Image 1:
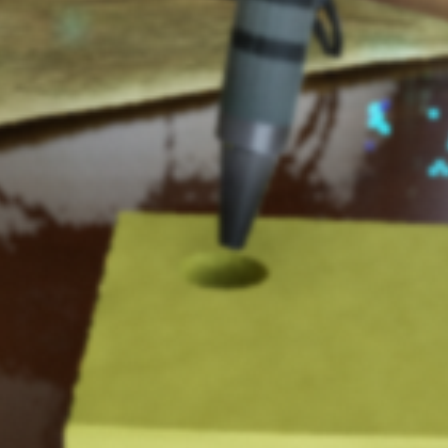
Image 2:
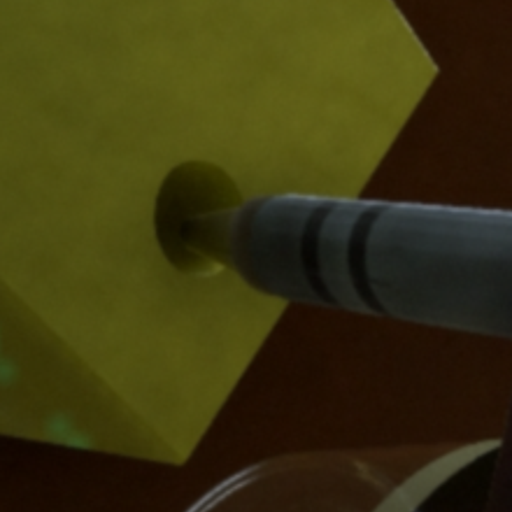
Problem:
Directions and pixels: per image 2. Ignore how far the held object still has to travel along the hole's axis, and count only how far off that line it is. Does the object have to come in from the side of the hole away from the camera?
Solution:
No

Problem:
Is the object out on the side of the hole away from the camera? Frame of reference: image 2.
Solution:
No

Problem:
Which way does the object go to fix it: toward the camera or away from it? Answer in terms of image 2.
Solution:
Away from the camera, 2 mm.

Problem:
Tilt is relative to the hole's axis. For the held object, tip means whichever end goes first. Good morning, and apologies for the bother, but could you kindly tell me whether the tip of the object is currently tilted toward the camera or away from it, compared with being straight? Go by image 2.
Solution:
Away

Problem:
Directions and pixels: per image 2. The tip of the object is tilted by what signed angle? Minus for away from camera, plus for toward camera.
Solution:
-11.5°

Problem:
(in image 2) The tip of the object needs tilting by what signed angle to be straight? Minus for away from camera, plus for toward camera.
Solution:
+11.5°

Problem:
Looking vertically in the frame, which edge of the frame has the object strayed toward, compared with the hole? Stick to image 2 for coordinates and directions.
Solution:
The bottom edge
